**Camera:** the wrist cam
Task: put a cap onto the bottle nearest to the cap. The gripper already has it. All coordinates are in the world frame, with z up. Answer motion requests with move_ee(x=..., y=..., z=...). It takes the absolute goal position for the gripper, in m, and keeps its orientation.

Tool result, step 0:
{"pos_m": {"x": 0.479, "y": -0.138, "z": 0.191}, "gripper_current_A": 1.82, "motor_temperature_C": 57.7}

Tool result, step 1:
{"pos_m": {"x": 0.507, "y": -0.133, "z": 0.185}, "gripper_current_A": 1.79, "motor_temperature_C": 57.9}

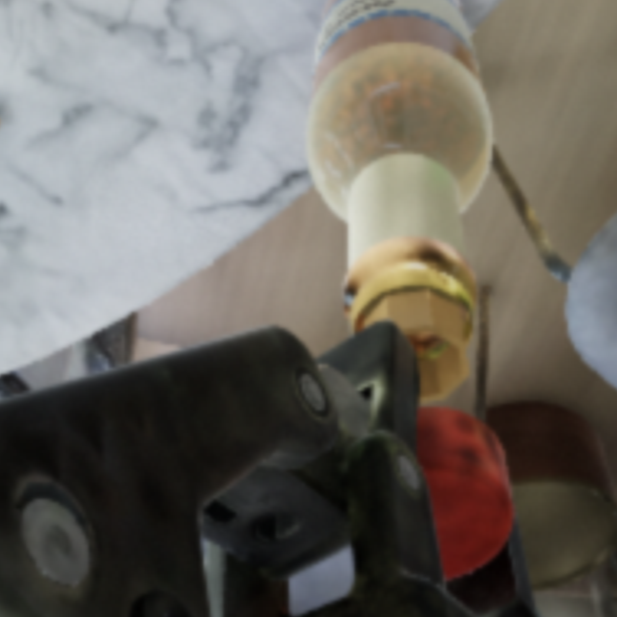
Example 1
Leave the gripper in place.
move_ee(x=0.507, y=-0.133, z=0.185)

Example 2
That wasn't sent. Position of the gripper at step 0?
{"x": 0.479, "y": -0.138, "z": 0.191}
